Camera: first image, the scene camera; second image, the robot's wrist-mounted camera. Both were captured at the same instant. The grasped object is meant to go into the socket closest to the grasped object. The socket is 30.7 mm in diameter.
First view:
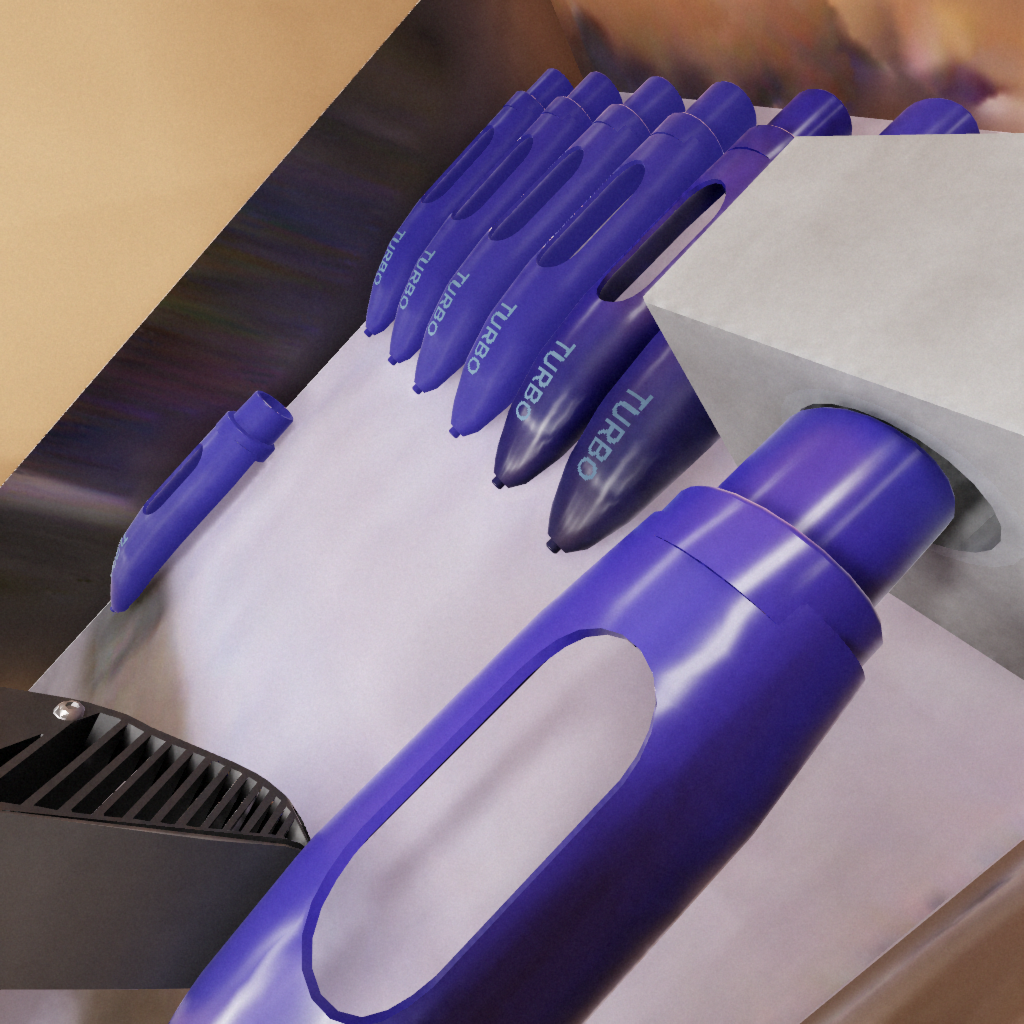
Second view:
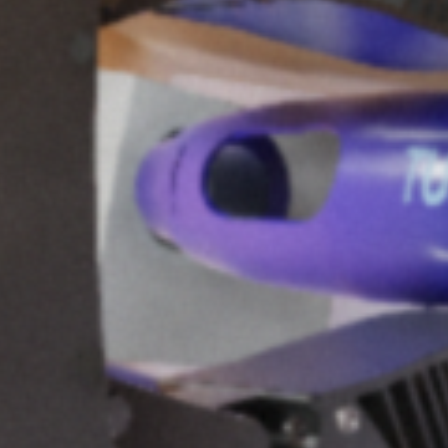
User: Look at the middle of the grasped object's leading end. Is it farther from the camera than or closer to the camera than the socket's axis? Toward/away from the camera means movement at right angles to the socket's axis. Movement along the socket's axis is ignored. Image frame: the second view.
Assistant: closer

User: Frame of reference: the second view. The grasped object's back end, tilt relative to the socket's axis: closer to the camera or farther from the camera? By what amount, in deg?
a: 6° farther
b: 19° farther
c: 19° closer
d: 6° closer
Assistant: d

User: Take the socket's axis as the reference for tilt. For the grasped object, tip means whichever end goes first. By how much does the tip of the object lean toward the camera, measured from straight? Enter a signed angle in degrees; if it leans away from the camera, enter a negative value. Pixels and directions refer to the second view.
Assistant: -6°

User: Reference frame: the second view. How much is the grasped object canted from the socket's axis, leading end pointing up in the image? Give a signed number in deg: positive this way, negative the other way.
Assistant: -5

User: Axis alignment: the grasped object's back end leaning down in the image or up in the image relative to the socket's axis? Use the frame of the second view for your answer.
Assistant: up
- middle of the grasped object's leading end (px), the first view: (865, 466)
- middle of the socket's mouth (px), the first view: (885, 477)
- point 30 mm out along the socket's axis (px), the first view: (736, 620)
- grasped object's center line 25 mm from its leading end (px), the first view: (745, 594)
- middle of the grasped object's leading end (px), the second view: (176, 189)
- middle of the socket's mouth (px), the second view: (190, 189)
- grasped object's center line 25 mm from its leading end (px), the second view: (225, 191)
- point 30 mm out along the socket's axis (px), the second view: (258, 207)
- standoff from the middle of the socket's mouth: 2.2 mm
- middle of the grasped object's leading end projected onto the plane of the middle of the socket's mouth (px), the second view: (172, 188)
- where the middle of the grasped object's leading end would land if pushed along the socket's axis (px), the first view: (876, 455)

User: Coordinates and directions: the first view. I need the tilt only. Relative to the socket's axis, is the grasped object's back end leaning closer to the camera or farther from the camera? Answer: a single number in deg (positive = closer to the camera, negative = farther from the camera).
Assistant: 8
